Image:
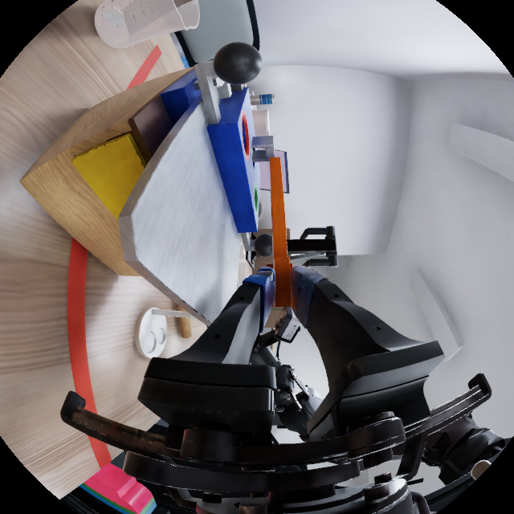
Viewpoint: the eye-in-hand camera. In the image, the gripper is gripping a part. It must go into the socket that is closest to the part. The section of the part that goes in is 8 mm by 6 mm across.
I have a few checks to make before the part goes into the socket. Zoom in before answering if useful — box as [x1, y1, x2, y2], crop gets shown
[220, 120, 320, 220]
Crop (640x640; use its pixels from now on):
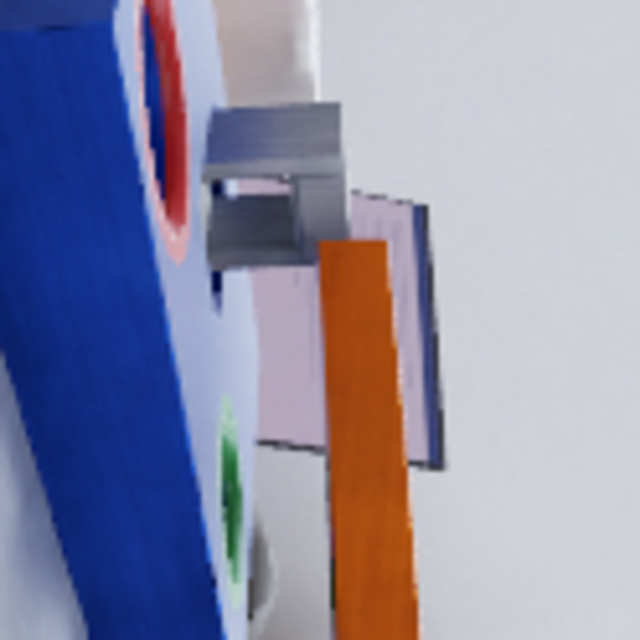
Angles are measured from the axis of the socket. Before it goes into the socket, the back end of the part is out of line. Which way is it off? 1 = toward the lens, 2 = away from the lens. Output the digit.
2
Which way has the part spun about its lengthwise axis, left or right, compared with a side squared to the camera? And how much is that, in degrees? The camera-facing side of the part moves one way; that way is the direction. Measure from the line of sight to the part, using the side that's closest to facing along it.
right, 4 degrees
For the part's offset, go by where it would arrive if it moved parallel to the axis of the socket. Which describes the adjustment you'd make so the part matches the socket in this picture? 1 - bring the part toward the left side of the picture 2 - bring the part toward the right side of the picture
1
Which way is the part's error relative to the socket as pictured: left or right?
Right
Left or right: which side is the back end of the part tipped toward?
Right
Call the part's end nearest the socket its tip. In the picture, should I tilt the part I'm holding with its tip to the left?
No
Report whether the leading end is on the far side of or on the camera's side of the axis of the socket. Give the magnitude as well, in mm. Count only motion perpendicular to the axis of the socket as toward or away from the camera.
far side, 0.5 mm
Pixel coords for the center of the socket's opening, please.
(246, 216)
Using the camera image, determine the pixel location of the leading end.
(351, 249)
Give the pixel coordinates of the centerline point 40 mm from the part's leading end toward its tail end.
(368, 554)
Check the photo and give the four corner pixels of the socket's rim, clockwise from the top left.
(193, 185), (291, 179), (297, 246), (203, 252)
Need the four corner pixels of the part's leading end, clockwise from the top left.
(317, 236), (387, 235), (385, 262), (316, 263)
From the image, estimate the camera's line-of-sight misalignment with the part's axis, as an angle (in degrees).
52 degrees
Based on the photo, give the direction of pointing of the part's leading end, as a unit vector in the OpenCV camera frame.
[-0.01, -0.98, 0.21]
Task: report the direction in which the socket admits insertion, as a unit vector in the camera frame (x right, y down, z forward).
[0.04, -0.87, 0.50]
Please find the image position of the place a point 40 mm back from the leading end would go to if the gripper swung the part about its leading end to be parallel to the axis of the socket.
(357, 481)
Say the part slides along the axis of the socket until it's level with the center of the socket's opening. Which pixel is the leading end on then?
(350, 221)
